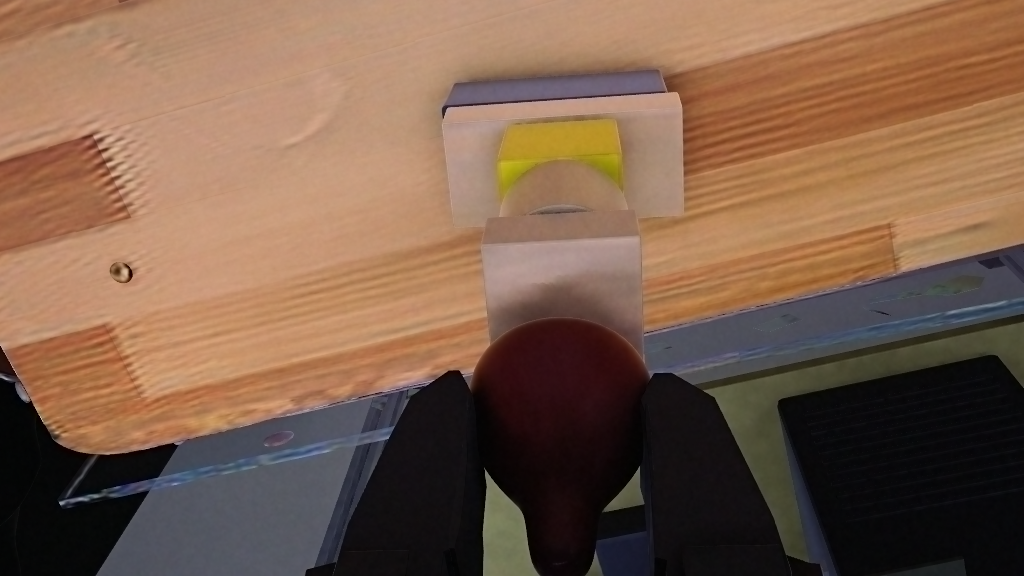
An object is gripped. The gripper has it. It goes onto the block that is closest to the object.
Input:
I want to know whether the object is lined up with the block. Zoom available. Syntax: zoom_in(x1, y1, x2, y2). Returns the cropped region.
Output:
zoom_in(340, 50, 830, 540)
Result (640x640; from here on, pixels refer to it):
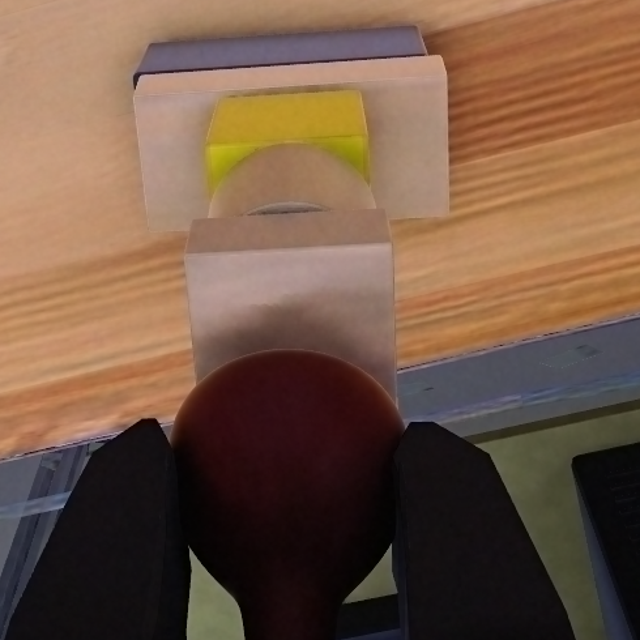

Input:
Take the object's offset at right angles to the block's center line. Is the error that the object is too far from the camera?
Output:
Yes

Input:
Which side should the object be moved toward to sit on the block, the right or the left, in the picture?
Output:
right

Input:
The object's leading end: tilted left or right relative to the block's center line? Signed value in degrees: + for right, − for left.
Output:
-1

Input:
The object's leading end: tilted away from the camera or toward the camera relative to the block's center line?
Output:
toward
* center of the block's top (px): (293, 345)
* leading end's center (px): (287, 397)
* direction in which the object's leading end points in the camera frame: [0.03, -0.74, 0.67]
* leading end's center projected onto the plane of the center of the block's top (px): (288, 365)
